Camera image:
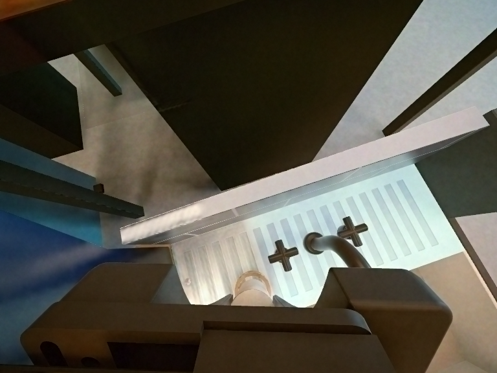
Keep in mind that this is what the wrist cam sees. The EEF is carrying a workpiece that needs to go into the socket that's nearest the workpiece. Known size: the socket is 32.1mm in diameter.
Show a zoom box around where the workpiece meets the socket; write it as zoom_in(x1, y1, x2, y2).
zoom_in(200, 230, 300, 330)
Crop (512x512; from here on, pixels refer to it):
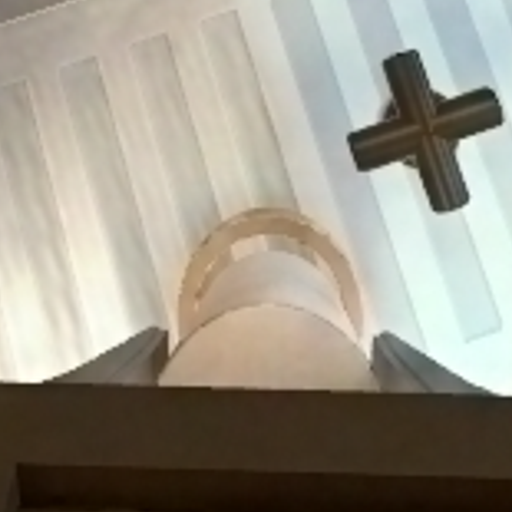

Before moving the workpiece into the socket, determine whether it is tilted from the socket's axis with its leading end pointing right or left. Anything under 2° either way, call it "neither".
neither

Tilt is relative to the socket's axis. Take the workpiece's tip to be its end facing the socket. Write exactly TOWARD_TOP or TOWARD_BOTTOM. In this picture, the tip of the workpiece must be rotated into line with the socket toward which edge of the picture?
TOWARD_TOP

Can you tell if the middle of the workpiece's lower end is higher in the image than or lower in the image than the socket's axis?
higher

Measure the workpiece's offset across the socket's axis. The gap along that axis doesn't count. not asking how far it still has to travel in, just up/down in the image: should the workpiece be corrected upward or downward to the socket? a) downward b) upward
a

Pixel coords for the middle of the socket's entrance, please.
(269, 315)

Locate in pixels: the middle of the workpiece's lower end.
(271, 332)

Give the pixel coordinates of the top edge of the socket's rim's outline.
(269, 234)

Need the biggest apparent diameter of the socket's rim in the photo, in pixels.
165 px

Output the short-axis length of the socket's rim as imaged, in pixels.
149 px

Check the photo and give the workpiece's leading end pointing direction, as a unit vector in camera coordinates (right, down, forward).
[0.02, 0.35, 0.94]

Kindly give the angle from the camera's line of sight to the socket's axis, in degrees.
11.6°

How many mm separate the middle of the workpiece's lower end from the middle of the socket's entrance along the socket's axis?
Unclear when looking along the axis: about 19 to 45 mm. A side view would help.

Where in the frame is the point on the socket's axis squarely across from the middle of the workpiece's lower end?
(268, 342)

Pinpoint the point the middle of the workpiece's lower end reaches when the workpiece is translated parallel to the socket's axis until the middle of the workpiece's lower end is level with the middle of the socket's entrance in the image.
(272, 307)

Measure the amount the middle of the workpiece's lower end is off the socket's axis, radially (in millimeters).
2 mm

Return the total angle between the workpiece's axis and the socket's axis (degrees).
5.0°
